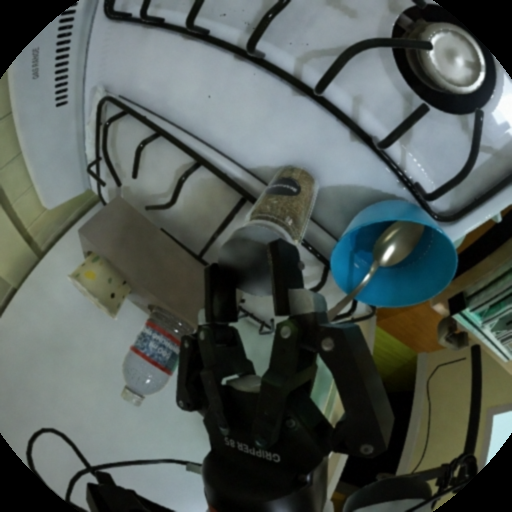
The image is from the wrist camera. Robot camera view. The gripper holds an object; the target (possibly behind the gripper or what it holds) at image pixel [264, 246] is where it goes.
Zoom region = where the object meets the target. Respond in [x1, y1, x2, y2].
[180, 180, 310, 310]
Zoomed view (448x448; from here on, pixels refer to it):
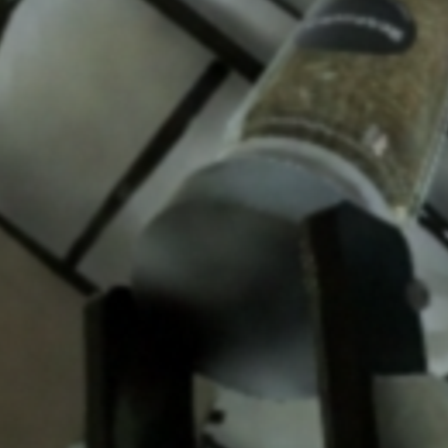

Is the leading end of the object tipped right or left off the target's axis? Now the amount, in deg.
0°

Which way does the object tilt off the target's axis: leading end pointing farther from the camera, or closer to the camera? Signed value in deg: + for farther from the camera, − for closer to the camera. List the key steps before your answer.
If it were straight, the object would be seen about 53° from end-on
It's seen about 43° from end-on
Its tail end leans 53 - 43 = 10° closer to the camera, so its leading end points farther from the camera
=> 10
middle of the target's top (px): (291, 230)
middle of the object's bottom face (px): (271, 263)
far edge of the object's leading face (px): (234, 335)
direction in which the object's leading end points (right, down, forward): [0.32, -0.60, 0.73]
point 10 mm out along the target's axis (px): (271, 267)
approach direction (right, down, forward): [0.38, -0.70, 0.60]
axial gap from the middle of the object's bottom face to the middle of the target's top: 9.1 mm
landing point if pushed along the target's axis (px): (289, 229)
